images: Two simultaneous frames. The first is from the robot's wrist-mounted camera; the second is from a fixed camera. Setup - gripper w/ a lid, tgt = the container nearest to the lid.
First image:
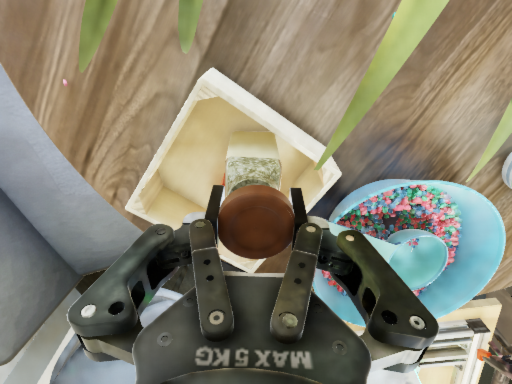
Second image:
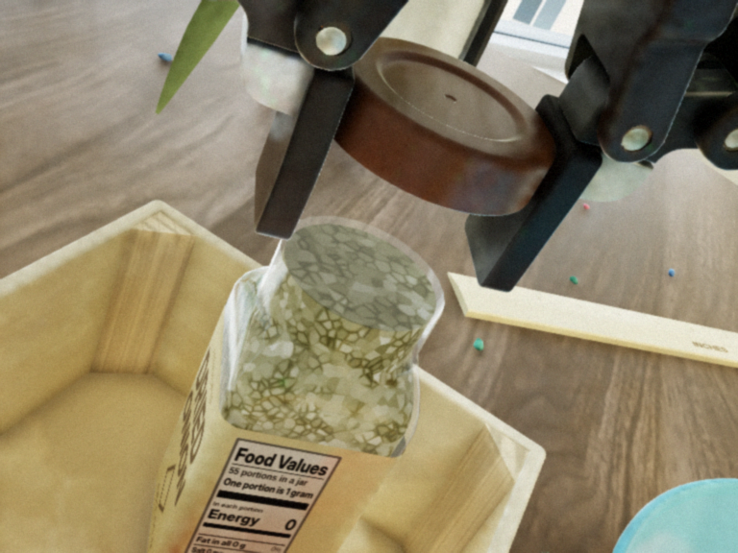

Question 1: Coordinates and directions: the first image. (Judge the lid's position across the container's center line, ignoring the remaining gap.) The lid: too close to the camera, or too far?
Too close
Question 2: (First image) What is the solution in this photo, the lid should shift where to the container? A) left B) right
A
